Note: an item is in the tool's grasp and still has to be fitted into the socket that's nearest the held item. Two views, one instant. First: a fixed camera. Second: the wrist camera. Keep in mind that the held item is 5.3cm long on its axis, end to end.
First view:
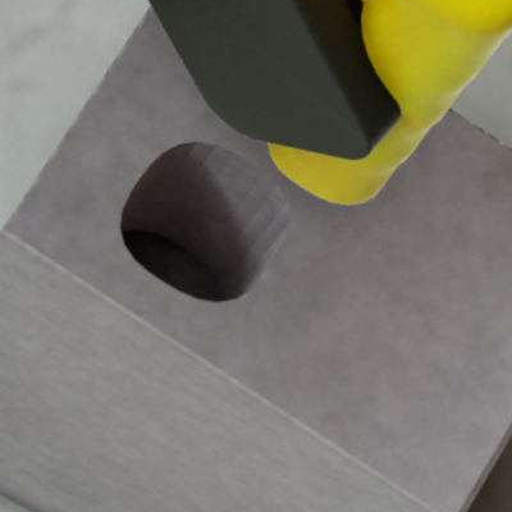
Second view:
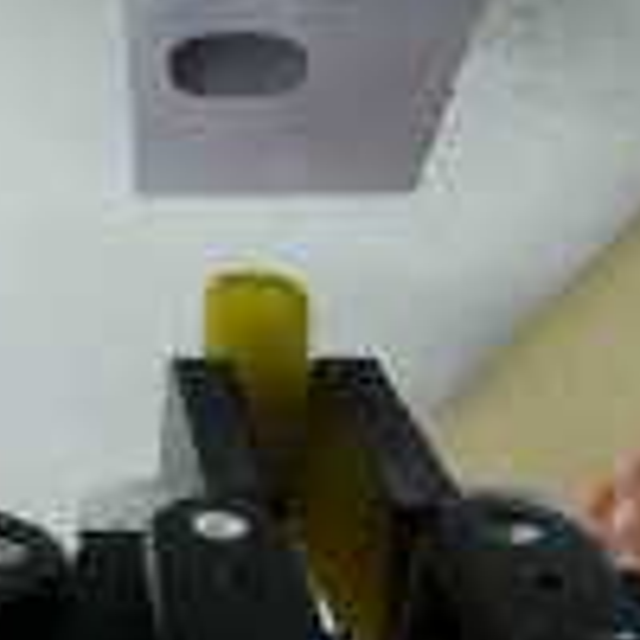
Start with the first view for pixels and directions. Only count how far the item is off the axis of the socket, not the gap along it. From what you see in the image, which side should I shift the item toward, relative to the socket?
The left
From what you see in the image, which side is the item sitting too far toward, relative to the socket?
The right
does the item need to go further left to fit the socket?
yes
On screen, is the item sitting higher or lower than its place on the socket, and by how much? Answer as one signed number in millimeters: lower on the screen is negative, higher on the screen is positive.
-0.9 mm
